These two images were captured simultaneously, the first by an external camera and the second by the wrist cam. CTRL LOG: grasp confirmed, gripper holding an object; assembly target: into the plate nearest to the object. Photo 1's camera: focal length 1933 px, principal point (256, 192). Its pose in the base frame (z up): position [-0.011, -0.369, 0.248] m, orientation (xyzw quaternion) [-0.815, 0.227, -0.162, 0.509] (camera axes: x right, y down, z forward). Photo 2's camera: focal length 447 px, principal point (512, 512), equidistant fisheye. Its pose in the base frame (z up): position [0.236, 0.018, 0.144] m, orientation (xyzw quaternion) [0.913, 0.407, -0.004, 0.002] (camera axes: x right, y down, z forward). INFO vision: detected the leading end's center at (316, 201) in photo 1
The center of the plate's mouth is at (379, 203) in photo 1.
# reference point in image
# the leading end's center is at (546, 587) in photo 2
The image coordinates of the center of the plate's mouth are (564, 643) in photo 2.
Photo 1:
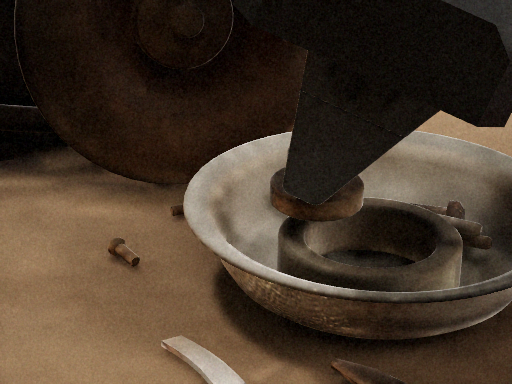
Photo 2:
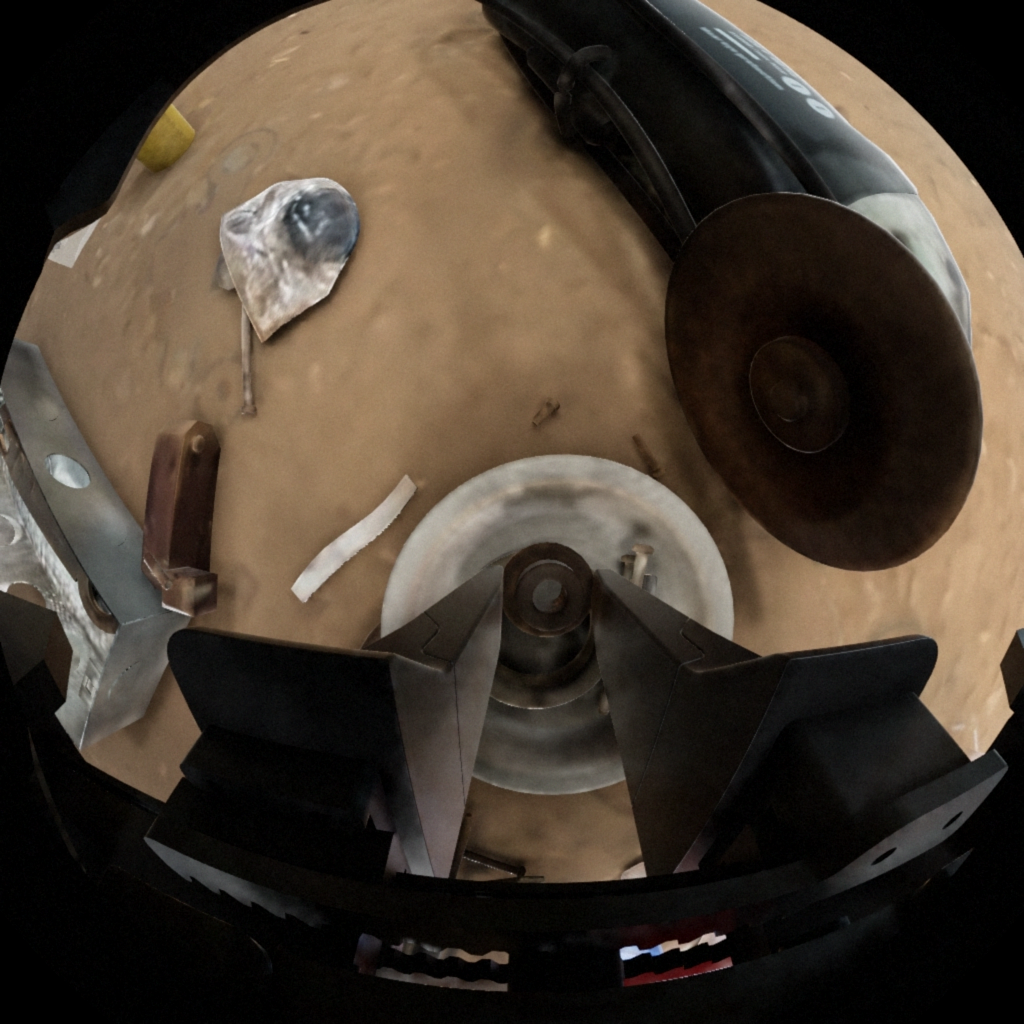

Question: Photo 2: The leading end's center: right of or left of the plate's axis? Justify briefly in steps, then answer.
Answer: Leading end at (546, 587), plate at (564, 643)
Gap along the axis ≈ 1.2 mm
Pushed straight in, it lands at (545, 586)
Its miss has a component of 19.1 px left
Scale that way ≈ 3.62 px/mm
Offset = 19.1 / 3.62 = 5.3 mm
Answer: Left

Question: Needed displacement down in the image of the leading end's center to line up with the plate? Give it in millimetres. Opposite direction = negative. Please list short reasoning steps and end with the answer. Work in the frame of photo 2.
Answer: Leading end at (546, 587), plate at (564, 643)
Gap along the axis ≈ 1.2 mm
Pushed straight in, it lands at (545, 586)
Its miss has a component of 57.4 px up in the image
Scale that way ≈ 3.51 px/mm
Offset = 57.4 / 3.51 = 16.4 mm
Answer: +16.4
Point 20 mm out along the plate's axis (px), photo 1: (383, 135)
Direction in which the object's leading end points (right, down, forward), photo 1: [-0.04, 0.90, 0.43]
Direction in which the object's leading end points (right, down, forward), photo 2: [0.01, -0.01, 1.00]
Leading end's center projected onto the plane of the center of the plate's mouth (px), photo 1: (315, 205)
